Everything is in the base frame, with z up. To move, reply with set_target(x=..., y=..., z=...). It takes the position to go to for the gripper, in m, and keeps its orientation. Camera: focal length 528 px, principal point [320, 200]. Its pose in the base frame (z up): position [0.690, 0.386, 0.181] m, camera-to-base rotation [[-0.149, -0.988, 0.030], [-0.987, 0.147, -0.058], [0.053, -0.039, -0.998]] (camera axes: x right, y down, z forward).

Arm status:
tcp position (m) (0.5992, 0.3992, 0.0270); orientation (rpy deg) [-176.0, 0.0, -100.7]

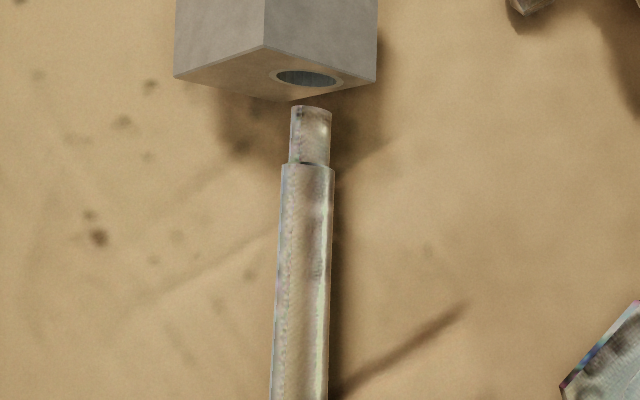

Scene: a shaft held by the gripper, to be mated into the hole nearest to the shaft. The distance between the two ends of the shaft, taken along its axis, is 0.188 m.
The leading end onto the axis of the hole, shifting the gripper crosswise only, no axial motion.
set_target(x=0.5995, y=0.4008, z=0.0268)
